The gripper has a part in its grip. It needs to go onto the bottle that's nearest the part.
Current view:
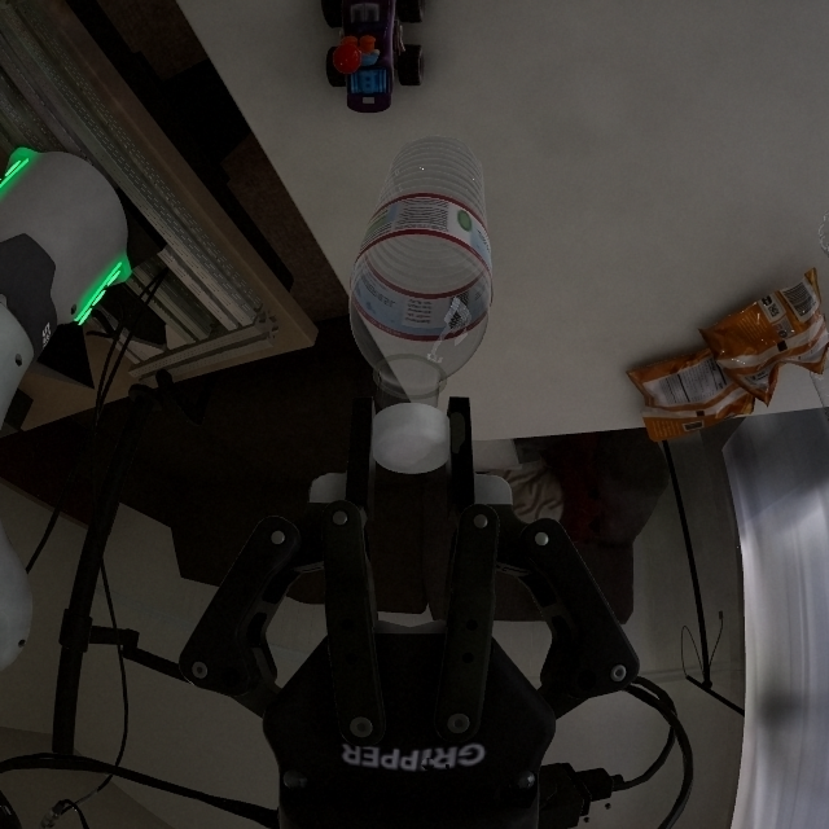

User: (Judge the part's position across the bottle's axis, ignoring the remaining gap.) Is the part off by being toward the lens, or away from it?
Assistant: Away from the lens, 2.7 mm.
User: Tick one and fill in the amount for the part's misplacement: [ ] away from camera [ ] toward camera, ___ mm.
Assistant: Away from camera, 2.7 mm
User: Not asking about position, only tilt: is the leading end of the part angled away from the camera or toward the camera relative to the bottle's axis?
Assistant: Away
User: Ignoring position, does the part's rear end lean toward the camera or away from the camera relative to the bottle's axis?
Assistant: Toward
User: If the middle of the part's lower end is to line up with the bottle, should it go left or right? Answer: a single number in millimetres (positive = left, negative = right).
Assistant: 2.8
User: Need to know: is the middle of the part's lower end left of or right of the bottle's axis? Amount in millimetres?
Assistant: 2.8 mm right
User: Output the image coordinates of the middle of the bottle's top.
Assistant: (406, 401)
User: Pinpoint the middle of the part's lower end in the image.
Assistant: (411, 427)
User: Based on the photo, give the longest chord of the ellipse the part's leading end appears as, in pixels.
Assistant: 80
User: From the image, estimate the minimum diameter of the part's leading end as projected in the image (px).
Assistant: 48
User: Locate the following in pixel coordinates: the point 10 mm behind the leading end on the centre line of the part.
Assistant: (411, 451)
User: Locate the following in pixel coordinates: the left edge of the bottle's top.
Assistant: (375, 397)
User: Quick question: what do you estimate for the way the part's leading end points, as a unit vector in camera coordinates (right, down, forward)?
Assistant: [0.01, -0.79, 0.61]
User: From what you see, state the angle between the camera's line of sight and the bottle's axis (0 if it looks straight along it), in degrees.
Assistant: 57
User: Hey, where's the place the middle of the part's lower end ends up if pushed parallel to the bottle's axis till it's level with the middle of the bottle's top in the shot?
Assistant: (413, 406)
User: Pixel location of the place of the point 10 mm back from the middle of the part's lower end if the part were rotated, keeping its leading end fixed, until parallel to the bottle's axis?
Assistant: (408, 452)
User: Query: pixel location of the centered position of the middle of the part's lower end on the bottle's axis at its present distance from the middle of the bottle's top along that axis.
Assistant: (403, 422)
